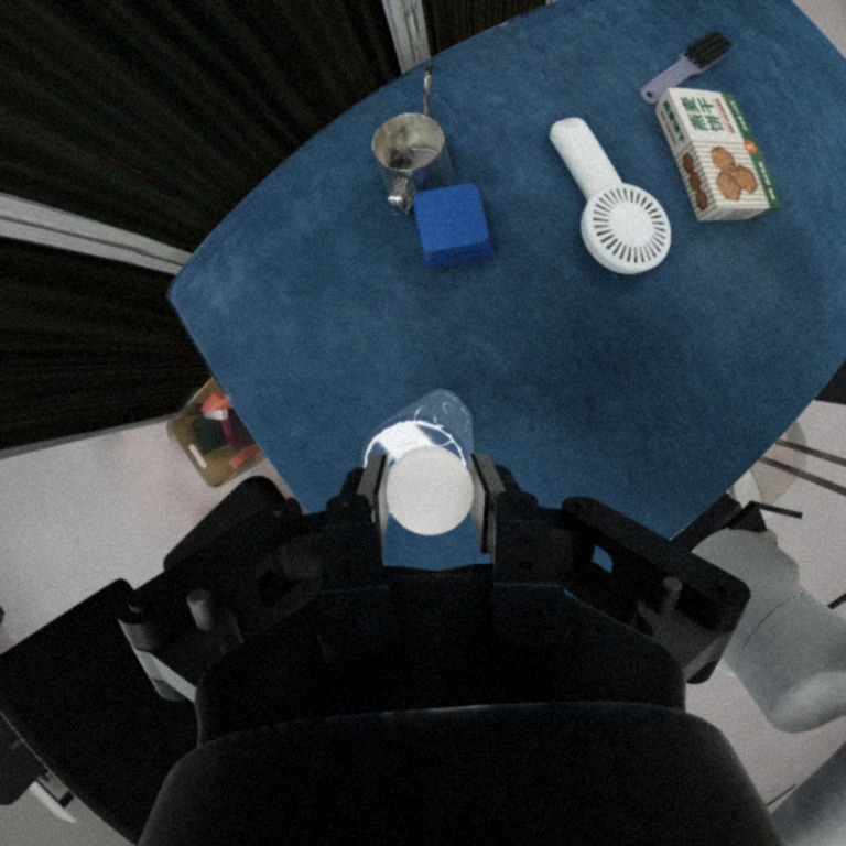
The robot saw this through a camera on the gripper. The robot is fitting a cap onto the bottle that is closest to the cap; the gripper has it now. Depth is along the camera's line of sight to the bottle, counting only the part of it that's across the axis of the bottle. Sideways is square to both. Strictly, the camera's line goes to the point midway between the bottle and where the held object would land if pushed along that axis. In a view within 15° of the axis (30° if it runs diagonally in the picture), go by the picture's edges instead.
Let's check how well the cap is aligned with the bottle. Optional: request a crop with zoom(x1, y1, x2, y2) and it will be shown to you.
zoom(370, 360, 590, 580)
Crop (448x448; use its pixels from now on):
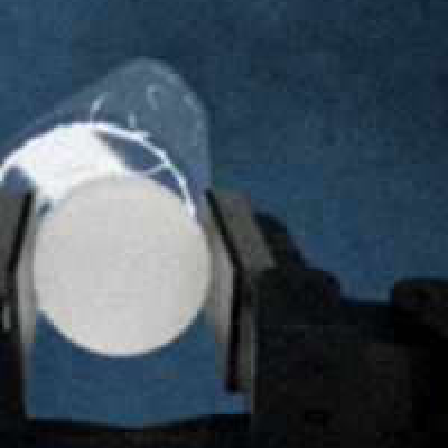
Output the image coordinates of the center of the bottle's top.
(85, 238)
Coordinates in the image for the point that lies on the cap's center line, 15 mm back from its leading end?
(122, 270)
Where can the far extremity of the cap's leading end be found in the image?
(86, 333)
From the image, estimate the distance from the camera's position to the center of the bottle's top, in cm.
19.2 cm
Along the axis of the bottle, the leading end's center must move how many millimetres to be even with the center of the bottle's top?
32 mm
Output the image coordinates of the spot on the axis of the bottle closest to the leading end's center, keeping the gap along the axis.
(62, 283)
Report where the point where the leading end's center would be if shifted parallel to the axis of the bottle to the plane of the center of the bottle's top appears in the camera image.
(133, 216)
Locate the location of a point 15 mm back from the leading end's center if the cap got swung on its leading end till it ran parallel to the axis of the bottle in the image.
(110, 283)
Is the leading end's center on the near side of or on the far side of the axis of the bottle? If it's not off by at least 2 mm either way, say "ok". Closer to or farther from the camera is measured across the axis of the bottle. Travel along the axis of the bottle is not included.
Near side
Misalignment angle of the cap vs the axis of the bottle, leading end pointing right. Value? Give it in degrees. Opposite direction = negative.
-4
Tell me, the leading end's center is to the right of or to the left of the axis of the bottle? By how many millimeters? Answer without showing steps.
Right, 8 mm
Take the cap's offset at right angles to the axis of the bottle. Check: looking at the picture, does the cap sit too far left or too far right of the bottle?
Too far right
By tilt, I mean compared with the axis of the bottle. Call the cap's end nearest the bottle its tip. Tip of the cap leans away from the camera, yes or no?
Yes
